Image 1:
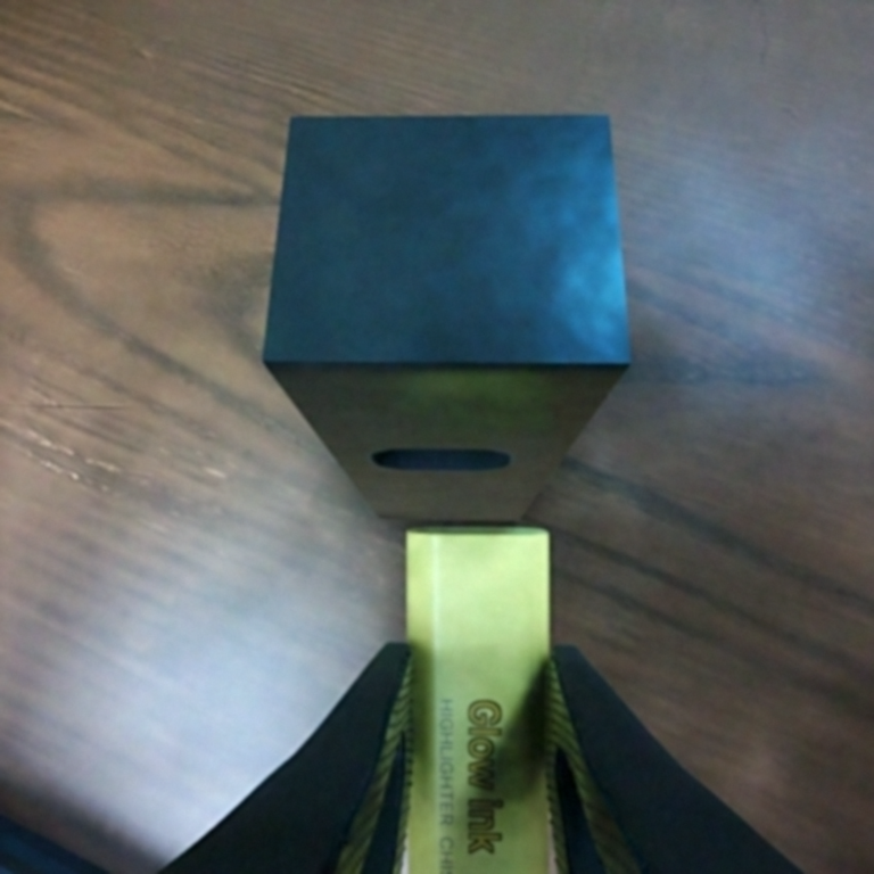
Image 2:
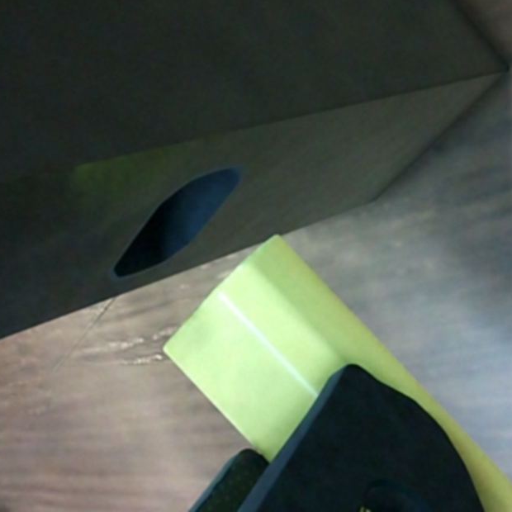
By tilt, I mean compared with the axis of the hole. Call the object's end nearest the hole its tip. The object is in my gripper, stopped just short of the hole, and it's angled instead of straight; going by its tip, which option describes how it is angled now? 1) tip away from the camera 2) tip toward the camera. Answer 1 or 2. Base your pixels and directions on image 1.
2
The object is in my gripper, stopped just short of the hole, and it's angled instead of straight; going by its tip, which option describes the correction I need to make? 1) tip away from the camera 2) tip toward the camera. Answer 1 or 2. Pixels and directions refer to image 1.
1
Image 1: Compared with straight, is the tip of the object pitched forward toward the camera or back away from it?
The tip is pitched forward toward the camera.
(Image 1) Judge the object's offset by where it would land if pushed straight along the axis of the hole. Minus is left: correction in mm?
-6.6 mm
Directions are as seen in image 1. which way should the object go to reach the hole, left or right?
left
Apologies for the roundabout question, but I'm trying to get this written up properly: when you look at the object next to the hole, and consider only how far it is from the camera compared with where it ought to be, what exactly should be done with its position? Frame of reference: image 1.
Move it farther from the camera
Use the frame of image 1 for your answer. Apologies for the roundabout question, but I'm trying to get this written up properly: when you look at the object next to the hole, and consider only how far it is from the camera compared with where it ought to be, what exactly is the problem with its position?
It's too close to the camera
